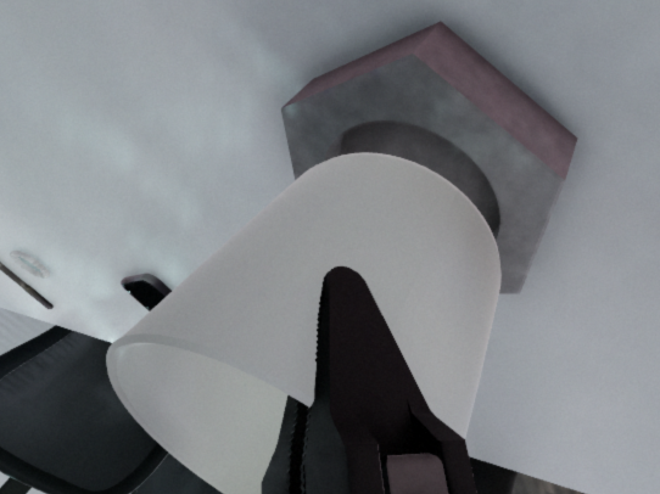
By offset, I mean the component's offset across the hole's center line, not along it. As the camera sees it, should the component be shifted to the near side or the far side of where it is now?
the far side
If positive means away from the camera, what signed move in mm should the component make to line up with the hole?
+17.2 mm
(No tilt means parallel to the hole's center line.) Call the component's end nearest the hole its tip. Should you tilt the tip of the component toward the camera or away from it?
toward
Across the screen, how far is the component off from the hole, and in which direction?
3.5 mm to the right
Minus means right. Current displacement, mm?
-3.5 mm
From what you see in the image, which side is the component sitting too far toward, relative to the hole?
The right
